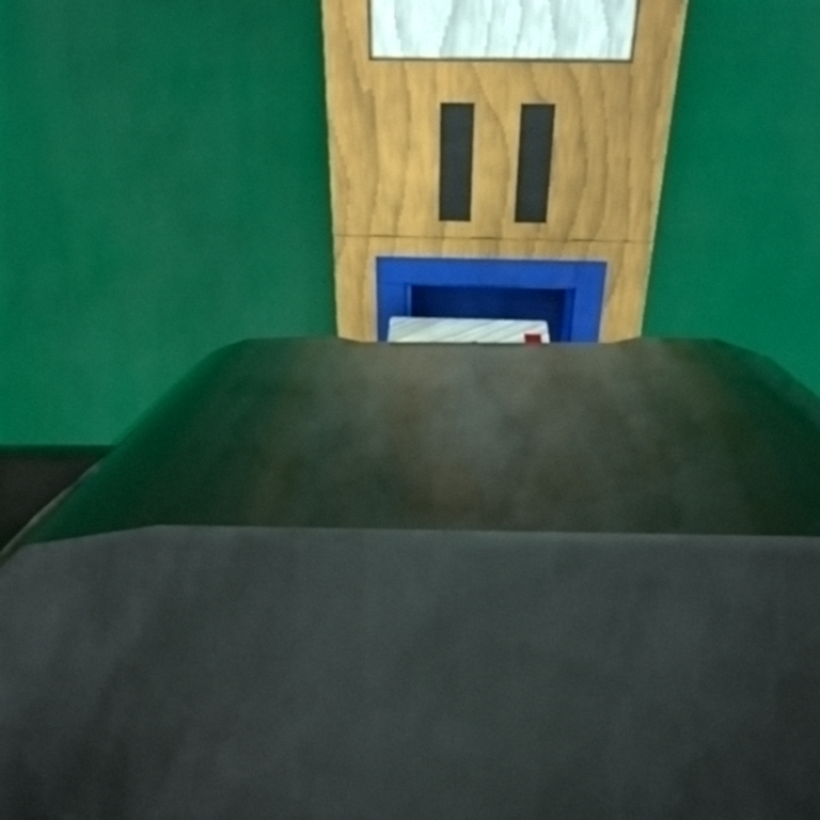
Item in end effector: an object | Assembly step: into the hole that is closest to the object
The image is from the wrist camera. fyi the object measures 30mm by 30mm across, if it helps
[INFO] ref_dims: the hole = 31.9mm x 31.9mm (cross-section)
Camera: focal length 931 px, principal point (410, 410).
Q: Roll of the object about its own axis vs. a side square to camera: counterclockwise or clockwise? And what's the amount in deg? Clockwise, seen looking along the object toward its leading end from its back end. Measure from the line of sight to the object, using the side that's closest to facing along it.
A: clockwise, 2.5°
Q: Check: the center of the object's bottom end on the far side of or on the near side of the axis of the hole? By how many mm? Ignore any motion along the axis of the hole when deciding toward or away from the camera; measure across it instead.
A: far side, 3.5 mm
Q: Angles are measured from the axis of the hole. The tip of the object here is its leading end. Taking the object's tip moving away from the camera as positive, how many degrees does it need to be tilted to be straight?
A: 5.3°
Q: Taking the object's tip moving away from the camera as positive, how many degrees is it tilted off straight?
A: -5.3°
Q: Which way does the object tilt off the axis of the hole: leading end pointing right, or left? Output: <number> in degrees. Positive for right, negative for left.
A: -0.9
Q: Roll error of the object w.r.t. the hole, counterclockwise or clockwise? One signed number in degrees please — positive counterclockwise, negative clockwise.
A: -0.9
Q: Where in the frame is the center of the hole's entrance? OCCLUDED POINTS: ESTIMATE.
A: (486, 360)
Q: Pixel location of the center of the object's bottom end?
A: (465, 381)
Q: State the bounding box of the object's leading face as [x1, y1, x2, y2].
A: [390, 315, 546, 442]
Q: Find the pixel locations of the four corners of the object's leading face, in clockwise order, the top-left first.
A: (390, 315), (546, 320), (533, 442), (391, 437)
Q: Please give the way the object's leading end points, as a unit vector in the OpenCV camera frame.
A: [0.05, -0.60, 0.80]
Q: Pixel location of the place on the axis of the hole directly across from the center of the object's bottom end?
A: (486, 366)
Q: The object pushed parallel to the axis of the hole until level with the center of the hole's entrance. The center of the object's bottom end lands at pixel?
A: (465, 375)
